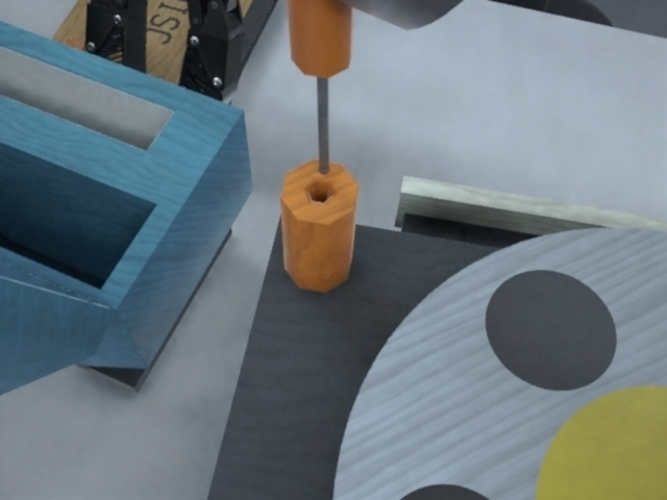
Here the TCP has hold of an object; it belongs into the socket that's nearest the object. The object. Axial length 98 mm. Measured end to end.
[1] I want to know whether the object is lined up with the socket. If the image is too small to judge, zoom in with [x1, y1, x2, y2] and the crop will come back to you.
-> [280, 90, 420, 230]
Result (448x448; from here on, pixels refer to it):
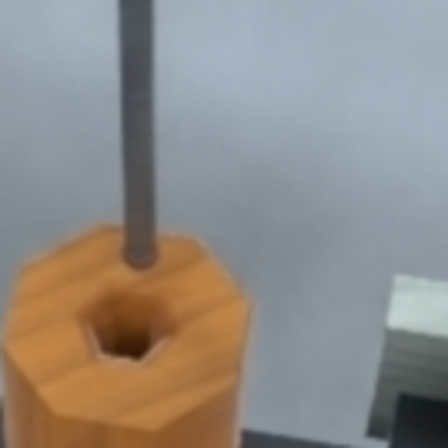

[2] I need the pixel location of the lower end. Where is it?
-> (140, 262)

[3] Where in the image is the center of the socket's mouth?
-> (127, 322)

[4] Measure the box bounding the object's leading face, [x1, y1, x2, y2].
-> [121, 247, 159, 278]

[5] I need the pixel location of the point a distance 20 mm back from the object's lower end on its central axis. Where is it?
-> (138, 129)

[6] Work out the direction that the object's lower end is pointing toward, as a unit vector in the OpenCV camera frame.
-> [0.00, 0.48, 0.88]

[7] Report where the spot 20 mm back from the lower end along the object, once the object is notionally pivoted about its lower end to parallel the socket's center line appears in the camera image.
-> (144, 127)

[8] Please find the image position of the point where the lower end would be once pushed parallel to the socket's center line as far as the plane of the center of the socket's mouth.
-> (140, 270)

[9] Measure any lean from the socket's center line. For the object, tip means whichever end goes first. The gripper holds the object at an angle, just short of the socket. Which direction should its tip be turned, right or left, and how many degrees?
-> Left, 2 degrees

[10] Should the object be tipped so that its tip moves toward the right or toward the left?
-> Its tip should move toward the left.

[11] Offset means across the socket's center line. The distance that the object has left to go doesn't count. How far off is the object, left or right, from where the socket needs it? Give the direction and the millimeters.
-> 1.1 mm right

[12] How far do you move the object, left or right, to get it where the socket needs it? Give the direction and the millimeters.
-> 1.1 mm left

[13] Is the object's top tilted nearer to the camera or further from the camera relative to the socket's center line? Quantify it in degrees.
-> 1 deg nearer

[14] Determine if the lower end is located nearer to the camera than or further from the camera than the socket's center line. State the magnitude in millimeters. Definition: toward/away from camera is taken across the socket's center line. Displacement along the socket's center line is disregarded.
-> 5.9 mm further

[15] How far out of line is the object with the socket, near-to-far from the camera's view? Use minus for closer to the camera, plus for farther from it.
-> +5.9 mm
